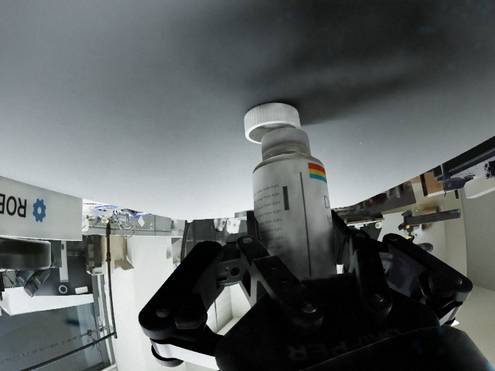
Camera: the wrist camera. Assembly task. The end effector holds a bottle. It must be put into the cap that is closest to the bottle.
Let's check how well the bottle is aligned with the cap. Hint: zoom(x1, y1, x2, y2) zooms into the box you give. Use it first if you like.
zoom(150, 80, 370, 300)
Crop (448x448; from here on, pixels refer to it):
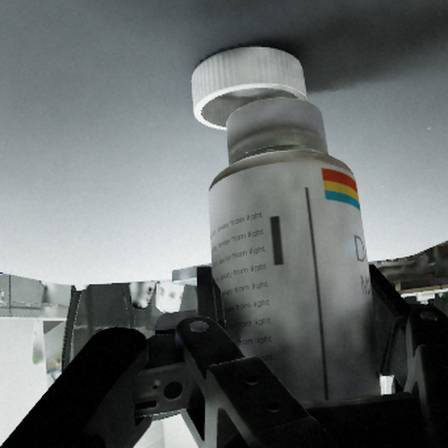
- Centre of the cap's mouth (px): (250,109)
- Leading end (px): (274,123)
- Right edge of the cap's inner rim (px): (301,104)
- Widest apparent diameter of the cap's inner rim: 101 px
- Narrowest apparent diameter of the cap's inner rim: 40 px
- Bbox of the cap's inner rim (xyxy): [200, 87, 301, 128]
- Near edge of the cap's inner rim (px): (247,88)
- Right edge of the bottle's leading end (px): (322,118)
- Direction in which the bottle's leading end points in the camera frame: [-0.04, -0.94, 0.33]
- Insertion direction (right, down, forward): [-0.07, -0.98, 0.21]
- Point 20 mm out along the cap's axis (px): (256,164)
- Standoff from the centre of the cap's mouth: 3.2 mm
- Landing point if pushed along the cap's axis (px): (273,115)

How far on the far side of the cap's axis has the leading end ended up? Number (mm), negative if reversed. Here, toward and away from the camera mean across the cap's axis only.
7.1

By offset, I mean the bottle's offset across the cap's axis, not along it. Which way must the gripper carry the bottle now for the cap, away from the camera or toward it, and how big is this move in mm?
Toward the camera, 7.1 mm.

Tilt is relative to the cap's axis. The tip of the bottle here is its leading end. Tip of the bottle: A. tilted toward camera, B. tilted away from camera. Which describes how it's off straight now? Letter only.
B

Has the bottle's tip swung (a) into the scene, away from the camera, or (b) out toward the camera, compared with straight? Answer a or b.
a

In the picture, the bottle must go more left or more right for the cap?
More left

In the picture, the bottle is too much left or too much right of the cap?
Too much right
